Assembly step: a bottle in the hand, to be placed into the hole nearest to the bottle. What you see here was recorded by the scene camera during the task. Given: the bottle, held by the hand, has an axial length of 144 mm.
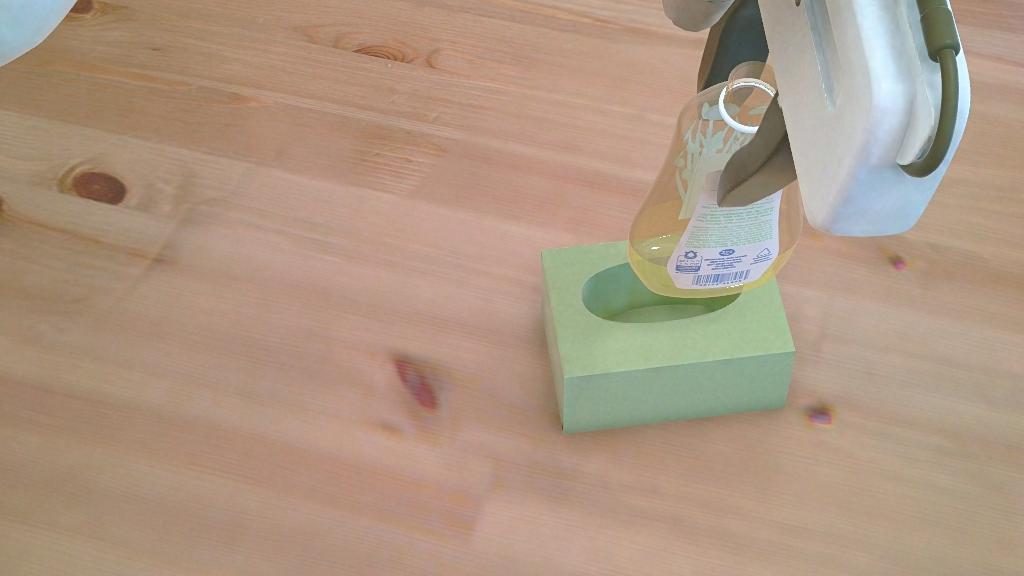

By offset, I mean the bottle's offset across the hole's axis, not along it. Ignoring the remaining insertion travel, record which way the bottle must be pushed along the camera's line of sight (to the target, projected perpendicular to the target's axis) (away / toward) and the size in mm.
Away, 14 mm
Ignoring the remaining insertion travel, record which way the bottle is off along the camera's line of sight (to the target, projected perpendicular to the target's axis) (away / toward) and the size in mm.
Toward, 14 mm
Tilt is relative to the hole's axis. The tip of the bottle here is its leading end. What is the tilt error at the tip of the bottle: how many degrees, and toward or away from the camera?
8.2° away from the camera
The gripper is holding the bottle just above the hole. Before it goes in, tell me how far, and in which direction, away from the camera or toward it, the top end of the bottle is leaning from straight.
8.2 degrees, toward the camera
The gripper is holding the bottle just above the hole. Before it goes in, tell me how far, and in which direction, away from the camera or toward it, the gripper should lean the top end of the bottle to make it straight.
8.2 degrees, away from the camera
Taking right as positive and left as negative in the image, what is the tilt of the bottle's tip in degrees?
-4.2°
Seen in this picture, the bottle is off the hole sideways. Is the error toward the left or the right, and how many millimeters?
Toward the right, 19 mm
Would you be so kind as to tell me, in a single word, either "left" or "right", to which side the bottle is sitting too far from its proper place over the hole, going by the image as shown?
right
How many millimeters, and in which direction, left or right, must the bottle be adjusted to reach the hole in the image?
19 mm, left
